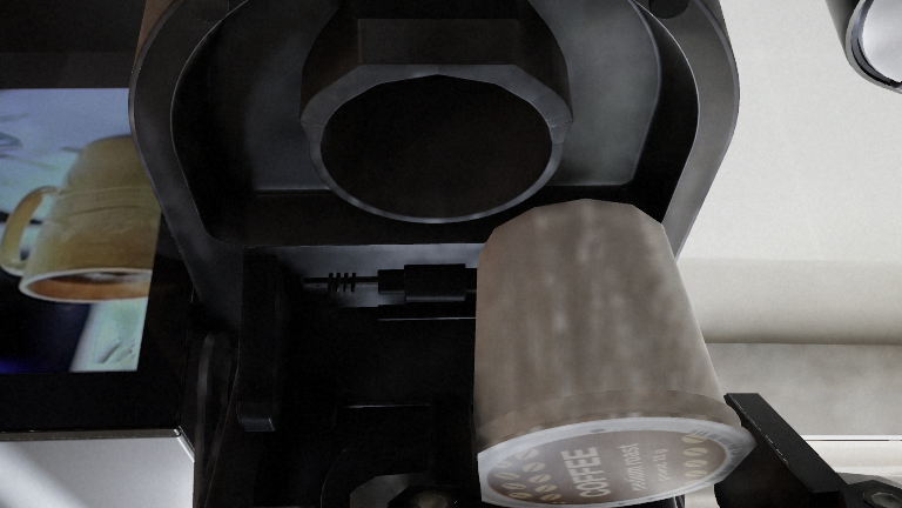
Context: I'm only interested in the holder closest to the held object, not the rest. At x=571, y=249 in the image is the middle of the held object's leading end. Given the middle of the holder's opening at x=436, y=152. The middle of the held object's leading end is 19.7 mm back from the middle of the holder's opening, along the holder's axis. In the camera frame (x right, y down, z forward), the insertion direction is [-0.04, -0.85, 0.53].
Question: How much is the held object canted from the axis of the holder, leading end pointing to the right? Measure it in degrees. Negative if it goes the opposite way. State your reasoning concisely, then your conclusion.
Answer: Leading end at x=571, y=249
30 mm back along its center line: x=593, y=392
If it were straight, that would be at x=590, y=391
The difference has a component of 3.8 px to the right
At about 5.62 px/mm, that's 3.8 / 5.62 = 0.7 mm
Its rear end leans asin(0.7 / 30) = 1° that way, so its leading end points to the left
Answer: -1
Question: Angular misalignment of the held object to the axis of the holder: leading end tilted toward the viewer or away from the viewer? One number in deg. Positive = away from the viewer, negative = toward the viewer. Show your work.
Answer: If it were straight, the held object would be seen about 58° from end-on
It's seen about 60° from end-on
Its rear end leans 60 - 58 = 2° away from the viewer, so its leading end points toward the viewer
Answer: -2
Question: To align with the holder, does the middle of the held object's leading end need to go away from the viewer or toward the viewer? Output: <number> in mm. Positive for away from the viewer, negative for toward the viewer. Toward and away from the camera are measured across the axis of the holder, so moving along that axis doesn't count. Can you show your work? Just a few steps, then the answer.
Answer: Leading end at x=571, y=249, holder at x=436, y=152
Gap along the axis ≈ 19.7 mm
Pushed straight in, it lands at x=560, y=168
Its miss has a component of 28.0 px away from the viewer
Scale that way ≈ 3.0 px/mm
Offset = 28.0 / 3.0 = 9.3 mm
Answer: -9.3
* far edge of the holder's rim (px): x=448, y=216
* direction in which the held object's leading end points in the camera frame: [-0.07, -0.86, 0.50]
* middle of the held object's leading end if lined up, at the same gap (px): x=439, y=234
